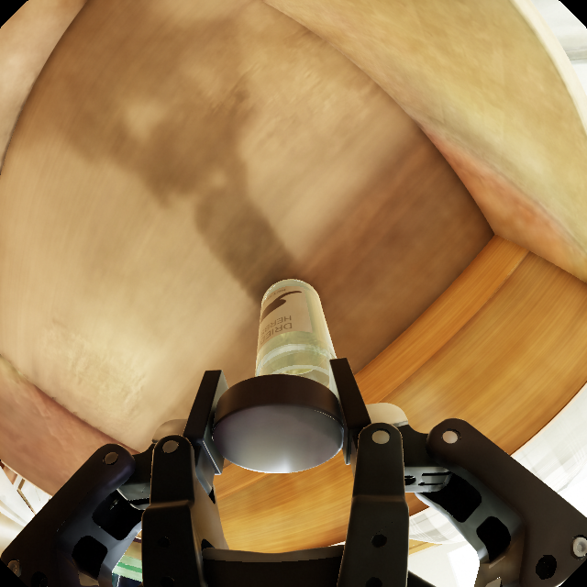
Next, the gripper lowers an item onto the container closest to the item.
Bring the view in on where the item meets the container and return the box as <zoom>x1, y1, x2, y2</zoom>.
<zoom>180, 230, 420, 470</zoom>
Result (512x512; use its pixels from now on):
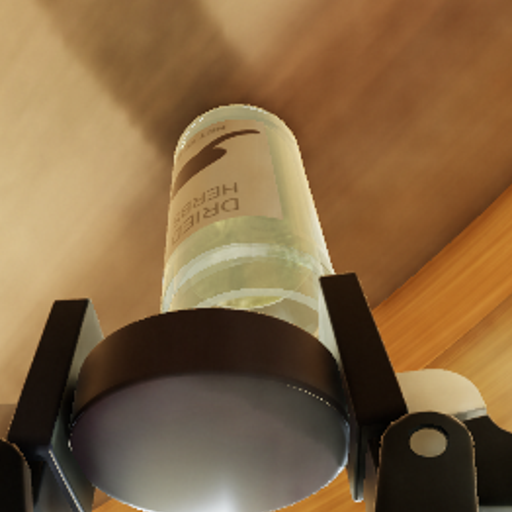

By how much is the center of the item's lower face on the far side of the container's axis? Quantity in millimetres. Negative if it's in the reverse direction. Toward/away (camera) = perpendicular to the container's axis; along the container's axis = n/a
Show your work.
Leading end at [210, 400], container at [255, 353]
Gap along the axis ≈ 24.7 mm
Pushed straight on, it lands at [207, 301]
Its miss has a component of 55.5 px toward the camera
Scale that way ≈ 3.33 px/mm
Offset = 55.5 / 3.33 = 16.7 mm
Answer: -16.7

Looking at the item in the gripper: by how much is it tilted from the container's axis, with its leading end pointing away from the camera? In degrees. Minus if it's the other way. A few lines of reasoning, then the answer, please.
If it were straight, the item would be seen about 53° from end-on
It's seen about 53° from end-on
Its back end leans 53 - 53 = 0°
Answer: 0

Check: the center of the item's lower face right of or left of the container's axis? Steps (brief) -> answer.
Leading end at [210, 400], container at [255, 353]
Gap along the axis ≈ 24.7 mm
Pushed straight on, it lands at [207, 301]
Its miss has a component of 44.4 px left
Scale that way ≈ 4.86 px/mm
Offset = 44.4 / 4.86 = 9.1 mm
Answer: left

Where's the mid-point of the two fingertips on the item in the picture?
[210, 324]

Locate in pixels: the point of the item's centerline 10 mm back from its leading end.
[211, 450]

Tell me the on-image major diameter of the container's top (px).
179 px

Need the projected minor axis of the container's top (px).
117 px

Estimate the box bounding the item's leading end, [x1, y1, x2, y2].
[77, 306, 342, 467]

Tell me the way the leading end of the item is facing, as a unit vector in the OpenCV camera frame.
[-0.06, -0.45, 0.89]

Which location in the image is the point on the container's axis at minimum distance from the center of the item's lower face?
[266, 449]
